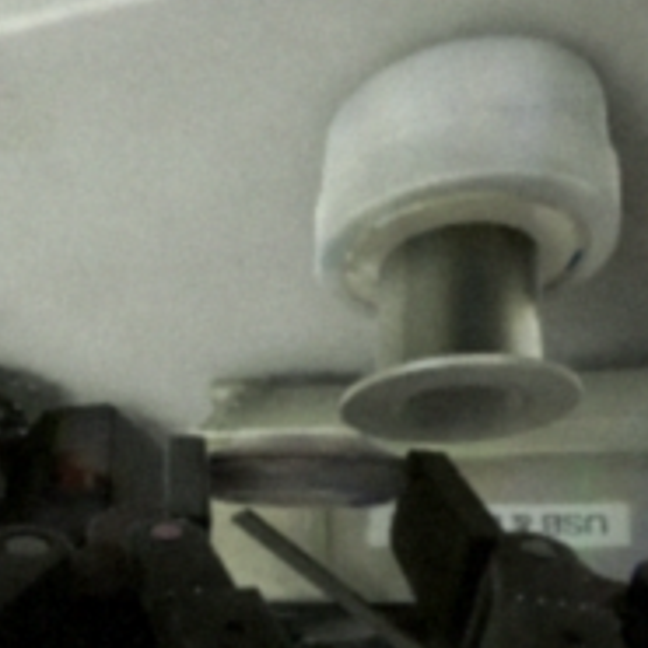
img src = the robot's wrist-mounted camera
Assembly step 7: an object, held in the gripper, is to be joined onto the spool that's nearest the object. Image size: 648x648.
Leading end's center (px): (302, 444)
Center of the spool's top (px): (456, 409)
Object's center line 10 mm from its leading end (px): (300, 494)
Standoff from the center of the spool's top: 5.6 mm
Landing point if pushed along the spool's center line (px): (303, 417)
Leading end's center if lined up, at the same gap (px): (456, 437)
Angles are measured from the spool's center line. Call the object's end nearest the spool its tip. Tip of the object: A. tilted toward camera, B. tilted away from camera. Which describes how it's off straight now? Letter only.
A
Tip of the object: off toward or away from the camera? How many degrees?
Toward, 9°
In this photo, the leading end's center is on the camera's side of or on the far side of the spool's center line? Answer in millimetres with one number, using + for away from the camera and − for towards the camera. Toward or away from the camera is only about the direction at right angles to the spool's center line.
3.4
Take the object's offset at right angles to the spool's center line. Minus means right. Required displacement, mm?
-29.4 mm
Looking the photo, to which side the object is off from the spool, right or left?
Left
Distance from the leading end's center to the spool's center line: 29.6 mm
